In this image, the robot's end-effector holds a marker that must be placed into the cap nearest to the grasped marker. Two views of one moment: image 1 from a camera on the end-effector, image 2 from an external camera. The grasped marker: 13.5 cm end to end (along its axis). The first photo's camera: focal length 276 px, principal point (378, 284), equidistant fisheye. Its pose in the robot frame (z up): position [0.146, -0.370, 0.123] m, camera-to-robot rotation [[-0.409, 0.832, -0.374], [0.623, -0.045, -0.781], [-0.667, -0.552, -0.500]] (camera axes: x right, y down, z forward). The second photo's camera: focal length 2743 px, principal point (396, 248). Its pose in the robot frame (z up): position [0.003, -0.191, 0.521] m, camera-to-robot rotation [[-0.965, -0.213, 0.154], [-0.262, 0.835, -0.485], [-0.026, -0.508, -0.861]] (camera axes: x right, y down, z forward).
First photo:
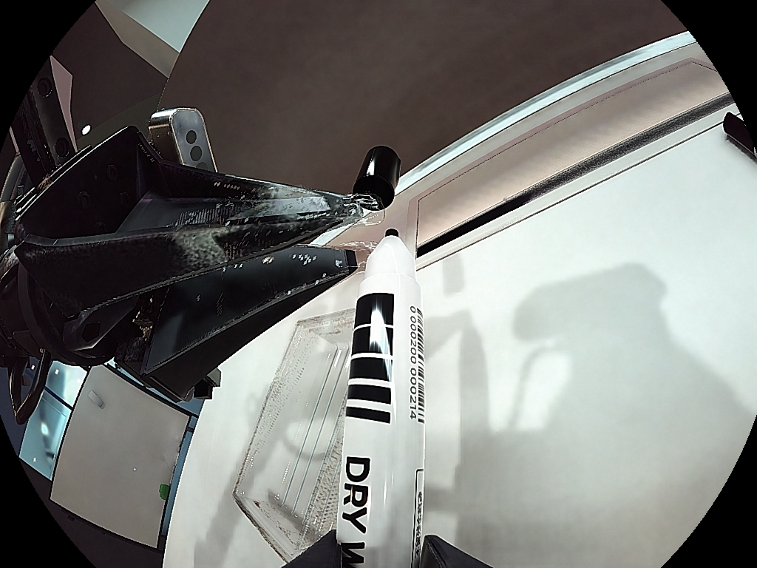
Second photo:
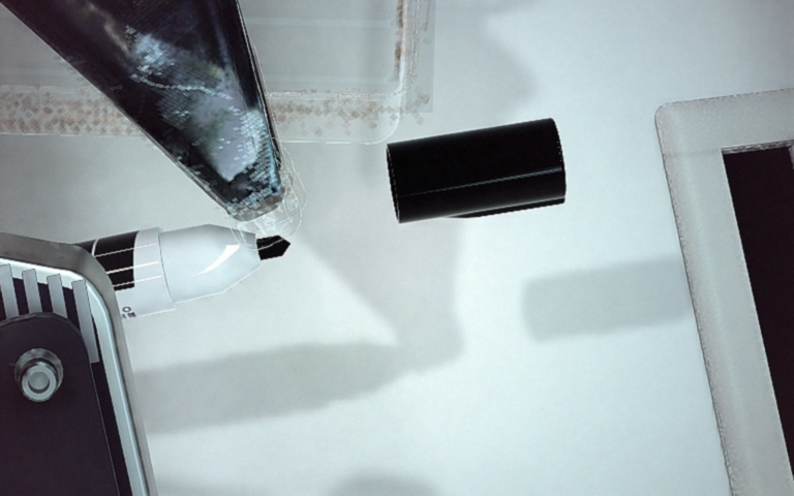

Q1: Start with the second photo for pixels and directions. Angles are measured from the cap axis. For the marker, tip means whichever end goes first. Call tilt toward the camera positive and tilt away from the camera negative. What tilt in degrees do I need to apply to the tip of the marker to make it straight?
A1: -5.6°
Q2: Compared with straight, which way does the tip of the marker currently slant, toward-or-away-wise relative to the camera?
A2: Toward the camera
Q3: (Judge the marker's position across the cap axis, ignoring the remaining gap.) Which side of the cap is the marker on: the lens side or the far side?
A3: the far side
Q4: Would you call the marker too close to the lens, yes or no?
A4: No
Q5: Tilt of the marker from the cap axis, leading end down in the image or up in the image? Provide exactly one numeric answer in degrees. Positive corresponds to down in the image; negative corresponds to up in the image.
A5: -2.2
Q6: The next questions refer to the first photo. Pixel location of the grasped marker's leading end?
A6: (392, 229)
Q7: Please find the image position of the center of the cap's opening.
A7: (373, 193)
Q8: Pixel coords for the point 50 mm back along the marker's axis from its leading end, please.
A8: (385, 403)
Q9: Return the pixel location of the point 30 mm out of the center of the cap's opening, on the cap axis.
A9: (359, 247)
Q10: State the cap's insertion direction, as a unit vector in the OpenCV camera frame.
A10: [0.11, -0.74, 0.66]
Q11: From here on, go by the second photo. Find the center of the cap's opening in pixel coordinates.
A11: (392, 184)
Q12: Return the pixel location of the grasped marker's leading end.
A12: (290, 243)
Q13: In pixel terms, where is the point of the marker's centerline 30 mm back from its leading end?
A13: (131, 274)
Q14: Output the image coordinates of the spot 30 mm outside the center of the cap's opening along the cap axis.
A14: (230, 209)
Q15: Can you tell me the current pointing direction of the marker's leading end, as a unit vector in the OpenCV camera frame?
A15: [0.98, -0.19, -0.04]
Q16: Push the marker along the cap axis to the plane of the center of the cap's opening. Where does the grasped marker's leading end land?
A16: (398, 226)
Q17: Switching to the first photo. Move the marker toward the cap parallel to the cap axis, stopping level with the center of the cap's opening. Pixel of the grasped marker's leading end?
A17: (396, 195)
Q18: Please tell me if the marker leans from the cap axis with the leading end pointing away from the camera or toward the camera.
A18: toward
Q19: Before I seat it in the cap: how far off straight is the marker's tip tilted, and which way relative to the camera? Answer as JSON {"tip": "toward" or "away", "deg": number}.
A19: {"tip": "toward", "deg": 4.5}
